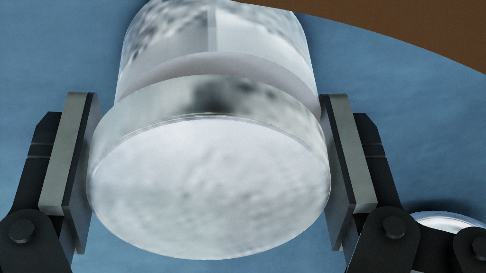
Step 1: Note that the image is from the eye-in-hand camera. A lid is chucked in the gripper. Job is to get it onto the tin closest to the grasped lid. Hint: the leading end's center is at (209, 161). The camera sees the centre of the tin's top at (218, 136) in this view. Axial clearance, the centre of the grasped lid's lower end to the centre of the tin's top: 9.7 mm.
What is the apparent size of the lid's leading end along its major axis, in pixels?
237 px
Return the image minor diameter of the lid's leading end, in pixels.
152 px
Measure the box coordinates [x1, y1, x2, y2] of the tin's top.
[112, 51, 323, 201]
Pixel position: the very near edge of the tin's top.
(216, 50)
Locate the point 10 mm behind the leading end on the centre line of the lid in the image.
(210, 192)
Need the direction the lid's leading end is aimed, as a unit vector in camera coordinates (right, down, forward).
[-0.05, -0.74, 0.67]
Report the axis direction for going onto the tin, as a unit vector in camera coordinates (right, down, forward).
[-0.05, -0.71, 0.70]
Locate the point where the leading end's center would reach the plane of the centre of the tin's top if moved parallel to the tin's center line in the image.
(209, 135)
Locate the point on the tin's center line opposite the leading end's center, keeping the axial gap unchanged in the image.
(219, 162)
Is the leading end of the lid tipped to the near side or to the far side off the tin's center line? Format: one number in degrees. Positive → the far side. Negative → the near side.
-3
